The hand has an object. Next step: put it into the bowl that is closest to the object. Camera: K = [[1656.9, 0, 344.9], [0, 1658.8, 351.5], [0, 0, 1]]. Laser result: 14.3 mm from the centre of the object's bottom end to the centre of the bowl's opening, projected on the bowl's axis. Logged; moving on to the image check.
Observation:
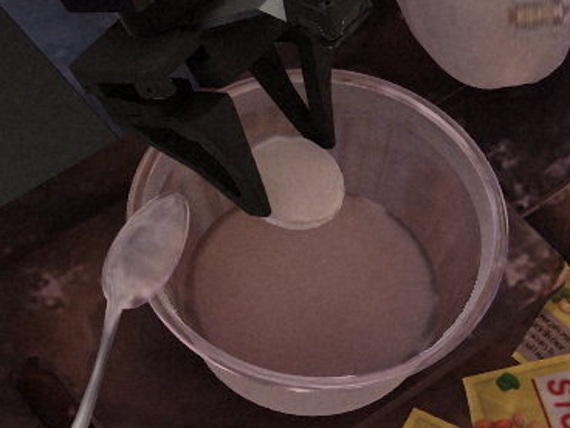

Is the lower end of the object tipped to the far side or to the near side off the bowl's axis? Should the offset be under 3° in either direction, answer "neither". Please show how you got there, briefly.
Lower end at x=290, y=184
10 mm back along its center line: x=291, y=172
If it were straight, that would be at x=291, y=171
The difference has a component of 0.4 px to the near side
At about 1.79 px/mm, that's 0.4 / 1.79 = 0.2 mm
Its upper end leans asin(0.2 / 10) = 1° that way, so its lower end points to the far side
Answer: neither

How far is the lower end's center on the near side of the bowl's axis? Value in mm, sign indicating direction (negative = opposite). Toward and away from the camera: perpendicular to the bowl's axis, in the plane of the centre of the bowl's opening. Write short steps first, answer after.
Lower end at x=290, y=184, bowl at x=318, y=218
Gap along the axis ≈ 14.3 mm
Pushed straight in, it lands at x=289, y=201
Its miss has a component of 14.5 px to the far side
Scale that way ≈ 1.77 px/mm
Offset = 14.5 / 1.77 = 8.2 mm
Answer: -8.2

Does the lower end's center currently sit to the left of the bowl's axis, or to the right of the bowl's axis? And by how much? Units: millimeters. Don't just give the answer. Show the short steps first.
Lower end at x=290, y=184, bowl at x=318, y=218
Gap along the axis ≈ 14.3 mm
Pushed straight in, it lands at x=289, y=201
Its miss has a component of 30.9 px left
Scale that way ≈ 2.13 px/mm
Offset = 30.9 / 2.13 = 14.5 mm
Answer: Left, 14.5 mm

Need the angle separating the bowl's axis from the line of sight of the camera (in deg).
34°

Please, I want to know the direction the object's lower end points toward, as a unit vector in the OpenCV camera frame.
[-0.07, 0.47, 0.88]

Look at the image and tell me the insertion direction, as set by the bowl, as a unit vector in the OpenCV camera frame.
[-0.07, 0.49, 0.87]
